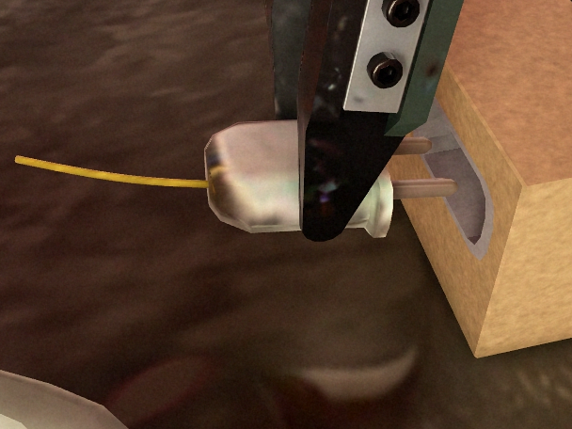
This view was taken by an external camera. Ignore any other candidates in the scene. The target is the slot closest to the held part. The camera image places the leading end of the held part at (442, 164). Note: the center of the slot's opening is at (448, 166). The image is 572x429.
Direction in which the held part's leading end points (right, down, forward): [0.99, -0.06, 0.12]
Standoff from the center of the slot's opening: 6.5 mm
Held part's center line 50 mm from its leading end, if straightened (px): (222, 207)
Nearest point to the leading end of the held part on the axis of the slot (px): (422, 171)
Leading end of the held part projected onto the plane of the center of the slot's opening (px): (470, 159)
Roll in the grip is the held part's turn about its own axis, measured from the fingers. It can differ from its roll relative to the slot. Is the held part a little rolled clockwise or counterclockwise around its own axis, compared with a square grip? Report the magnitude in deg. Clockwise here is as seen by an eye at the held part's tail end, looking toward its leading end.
Counterclockwise, 1°
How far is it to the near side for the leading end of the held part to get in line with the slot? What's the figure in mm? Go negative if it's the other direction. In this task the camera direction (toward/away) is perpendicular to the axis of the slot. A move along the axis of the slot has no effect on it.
-14.4
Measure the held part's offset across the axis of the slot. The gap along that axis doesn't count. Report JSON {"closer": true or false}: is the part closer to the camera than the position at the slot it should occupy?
{"closer": true}
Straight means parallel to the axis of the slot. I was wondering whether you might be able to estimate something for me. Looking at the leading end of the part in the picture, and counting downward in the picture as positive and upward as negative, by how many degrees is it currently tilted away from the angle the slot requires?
+8°
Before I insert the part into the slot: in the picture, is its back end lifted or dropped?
Lifted
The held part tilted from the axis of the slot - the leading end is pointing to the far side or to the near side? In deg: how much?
Far side, 1°
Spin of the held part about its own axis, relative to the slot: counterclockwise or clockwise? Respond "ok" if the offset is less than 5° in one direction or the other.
Counterclockwise
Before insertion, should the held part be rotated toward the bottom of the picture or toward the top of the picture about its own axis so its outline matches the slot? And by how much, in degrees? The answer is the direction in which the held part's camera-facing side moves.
Down, 11°
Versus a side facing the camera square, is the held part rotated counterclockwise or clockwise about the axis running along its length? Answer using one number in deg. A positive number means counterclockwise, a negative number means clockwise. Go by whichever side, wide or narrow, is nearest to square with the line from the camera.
-33
